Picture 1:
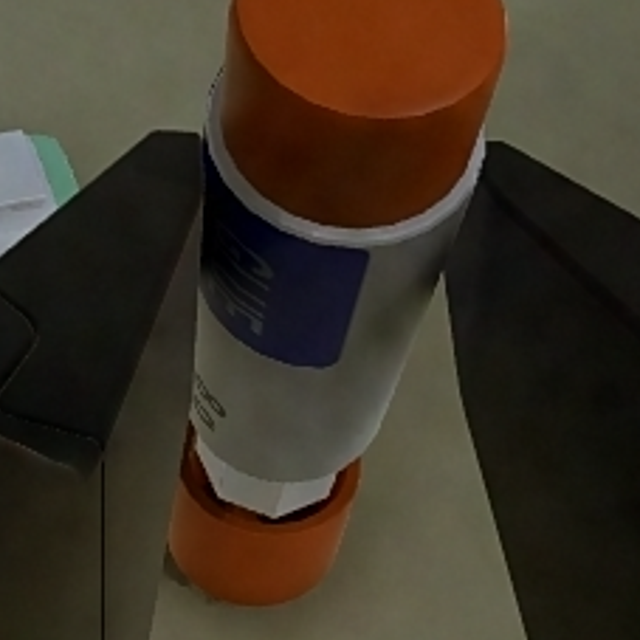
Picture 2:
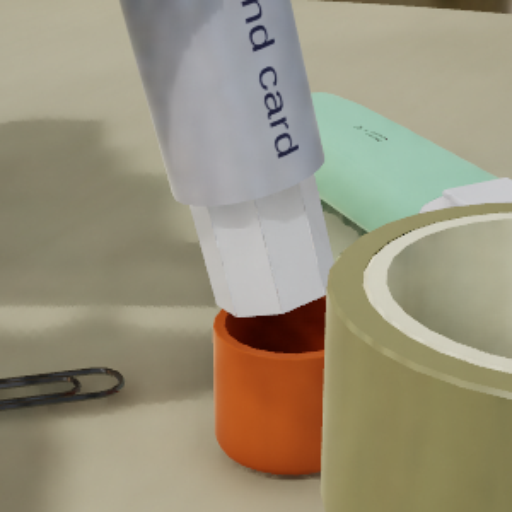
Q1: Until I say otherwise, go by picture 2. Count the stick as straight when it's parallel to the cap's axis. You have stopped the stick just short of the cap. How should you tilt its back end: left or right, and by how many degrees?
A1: Right, 13.3°
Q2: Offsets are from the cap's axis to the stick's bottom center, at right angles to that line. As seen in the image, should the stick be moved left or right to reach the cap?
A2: Right
